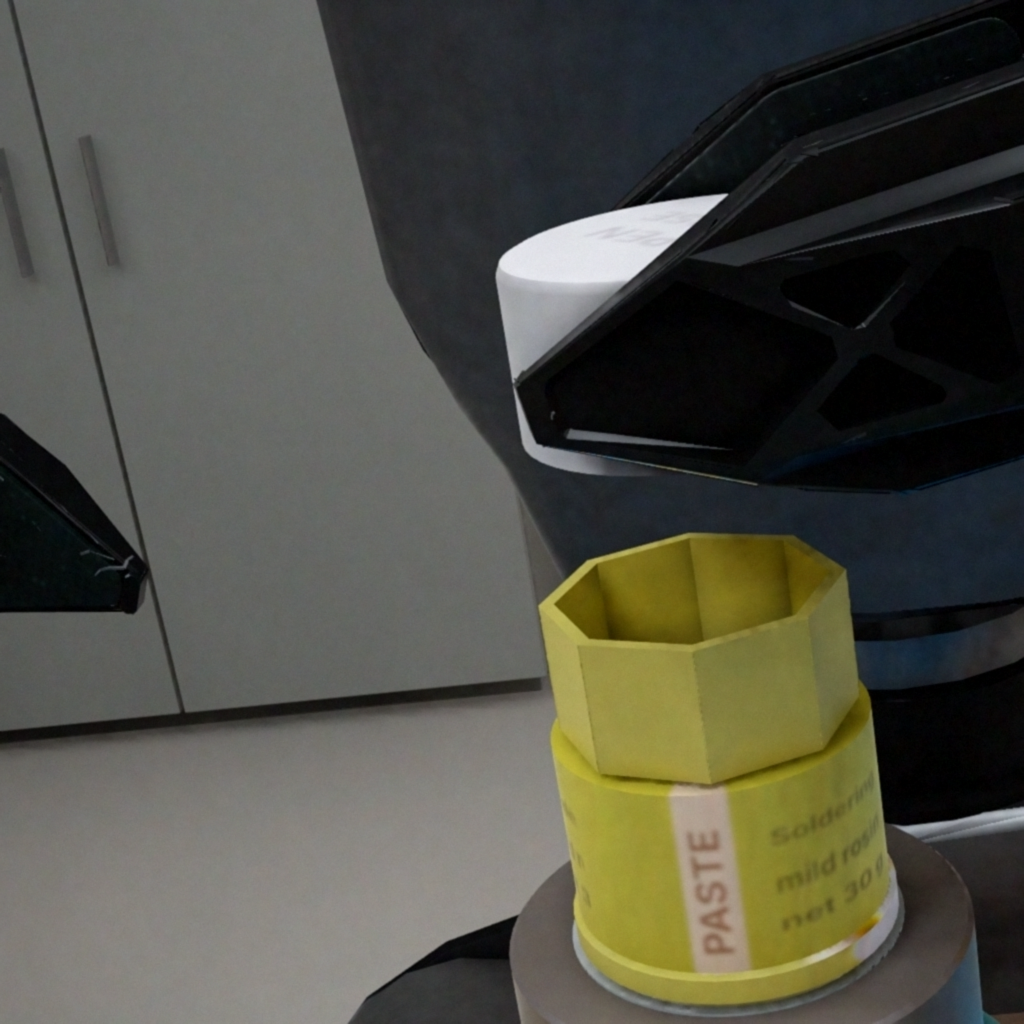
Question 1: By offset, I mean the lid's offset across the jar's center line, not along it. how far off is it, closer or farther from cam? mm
closer, 4 mm

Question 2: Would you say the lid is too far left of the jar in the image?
No
